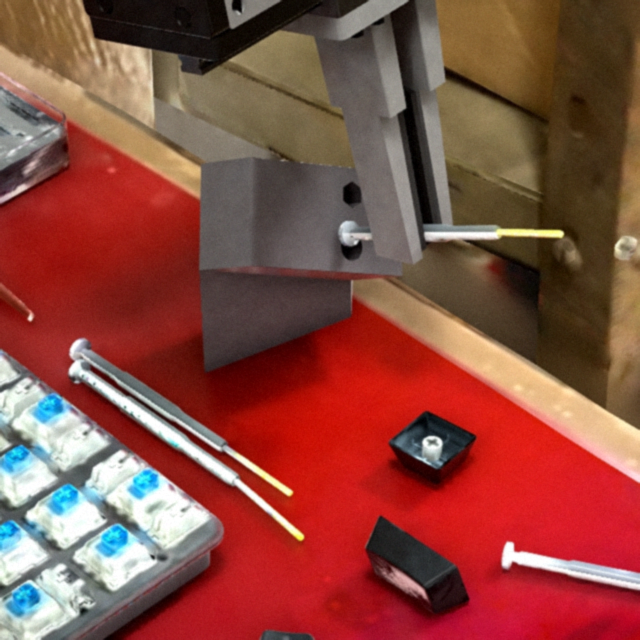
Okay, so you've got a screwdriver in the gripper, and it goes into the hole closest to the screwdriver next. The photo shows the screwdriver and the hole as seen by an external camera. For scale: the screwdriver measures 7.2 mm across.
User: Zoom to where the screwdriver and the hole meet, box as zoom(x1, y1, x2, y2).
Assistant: zoom(300, 160, 400, 260)
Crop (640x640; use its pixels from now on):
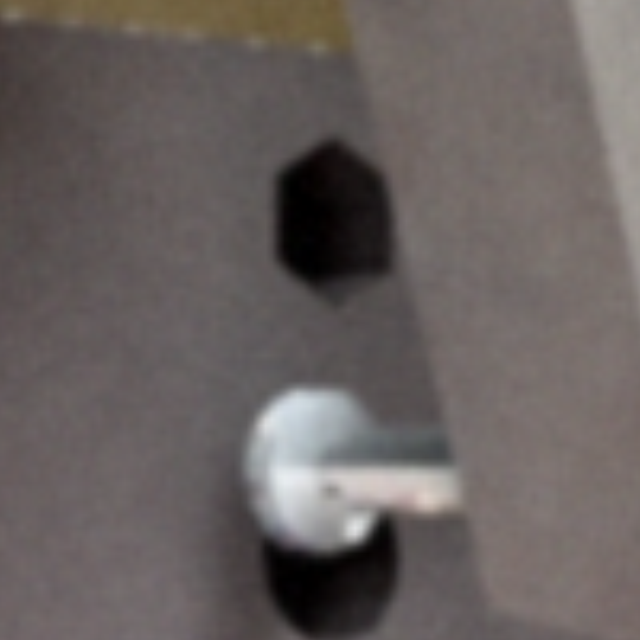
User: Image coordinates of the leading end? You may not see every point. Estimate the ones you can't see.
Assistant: [297, 471]
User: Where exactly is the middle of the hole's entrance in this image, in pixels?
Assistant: [331, 557]
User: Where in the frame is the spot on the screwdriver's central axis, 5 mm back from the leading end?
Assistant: [376, 471]
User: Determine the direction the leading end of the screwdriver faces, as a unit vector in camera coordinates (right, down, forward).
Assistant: [-0.68, -0.02, 0.73]
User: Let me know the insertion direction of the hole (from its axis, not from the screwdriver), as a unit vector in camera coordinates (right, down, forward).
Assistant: [-0.63, 0.03, 0.78]
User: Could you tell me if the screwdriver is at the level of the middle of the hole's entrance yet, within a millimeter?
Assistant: yes
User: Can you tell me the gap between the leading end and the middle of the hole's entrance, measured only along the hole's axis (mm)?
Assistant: 0.3 mm
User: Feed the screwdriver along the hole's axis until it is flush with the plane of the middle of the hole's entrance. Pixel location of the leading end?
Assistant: [293, 471]
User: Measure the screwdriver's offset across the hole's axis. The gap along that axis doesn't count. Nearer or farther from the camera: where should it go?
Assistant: farther
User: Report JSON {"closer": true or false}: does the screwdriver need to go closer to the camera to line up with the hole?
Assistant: {"closer": false}
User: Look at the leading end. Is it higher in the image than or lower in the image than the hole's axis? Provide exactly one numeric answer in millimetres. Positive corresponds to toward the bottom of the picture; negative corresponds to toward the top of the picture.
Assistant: -3.9
